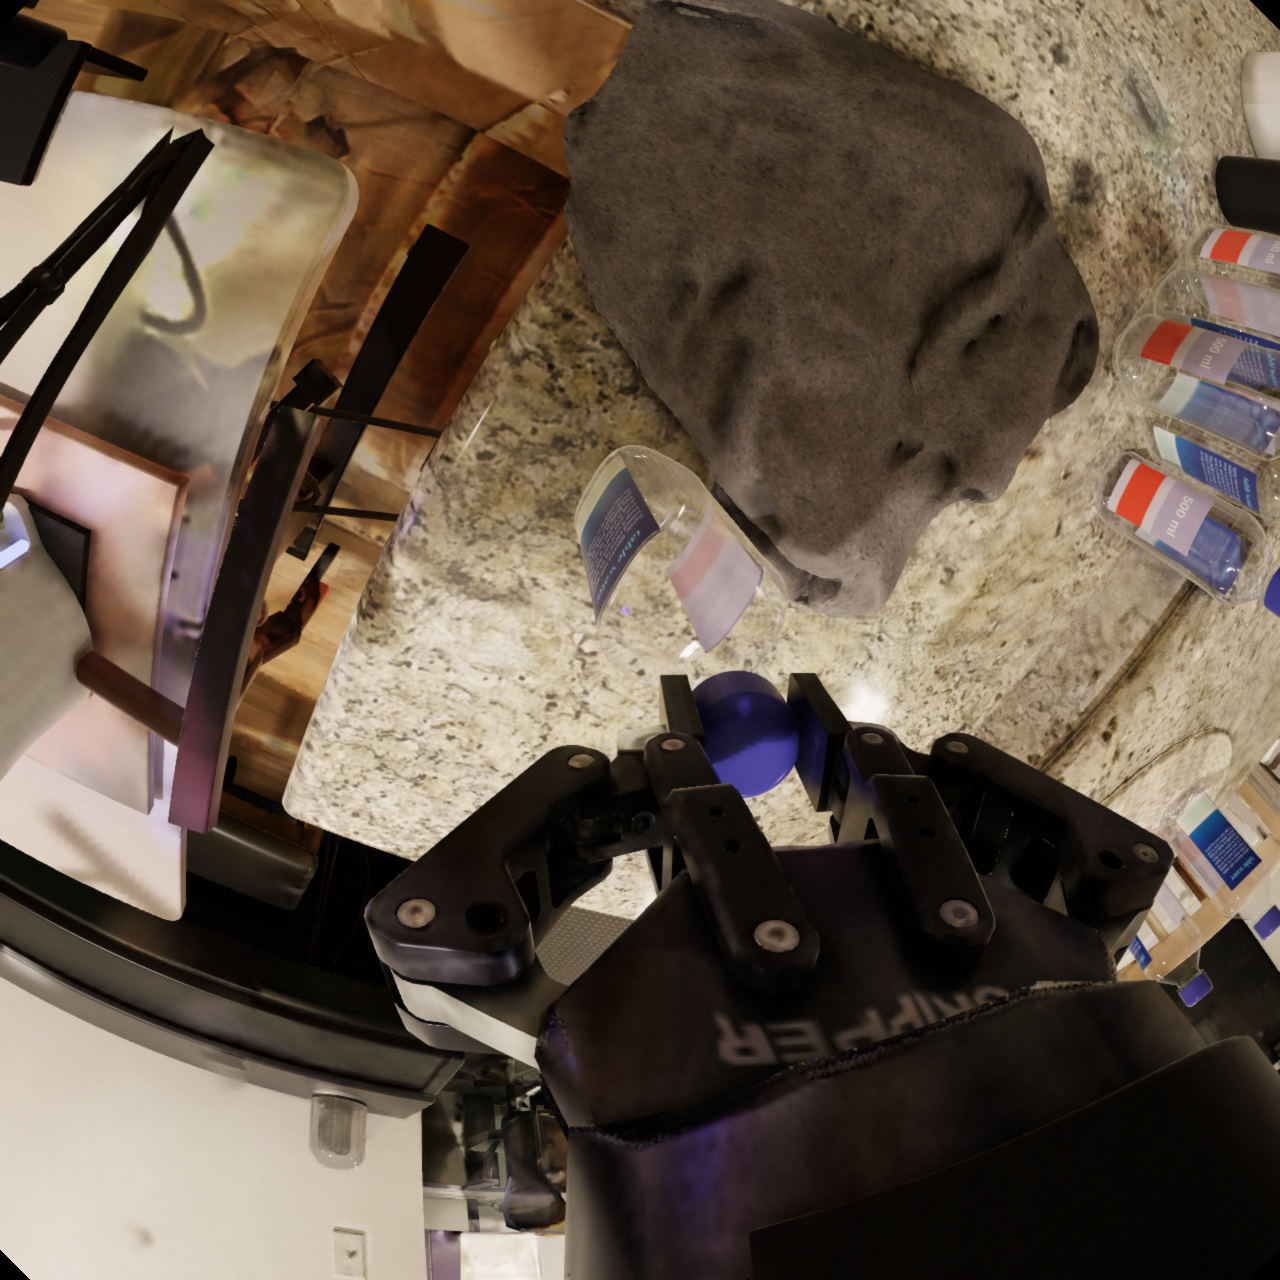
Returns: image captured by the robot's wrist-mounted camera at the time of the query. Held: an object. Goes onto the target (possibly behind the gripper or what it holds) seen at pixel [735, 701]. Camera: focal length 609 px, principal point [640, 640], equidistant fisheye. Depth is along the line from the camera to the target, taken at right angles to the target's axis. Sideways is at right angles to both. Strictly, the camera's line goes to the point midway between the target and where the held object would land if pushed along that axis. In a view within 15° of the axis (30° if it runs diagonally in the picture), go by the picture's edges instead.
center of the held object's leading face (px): [733, 722]
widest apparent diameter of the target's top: 86 px
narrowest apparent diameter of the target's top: 63 px
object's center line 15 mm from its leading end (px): [743, 744]
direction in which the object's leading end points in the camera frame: [-0.04, -0.27, 0.96]
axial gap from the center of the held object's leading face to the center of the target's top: 8 mm
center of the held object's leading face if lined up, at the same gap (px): [743, 718]
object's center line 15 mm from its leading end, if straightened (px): [748, 757]
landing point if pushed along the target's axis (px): [725, 705]
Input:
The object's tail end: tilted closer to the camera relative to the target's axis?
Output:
yes
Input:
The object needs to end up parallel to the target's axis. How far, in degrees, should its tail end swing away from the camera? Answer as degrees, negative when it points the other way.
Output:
+18.3
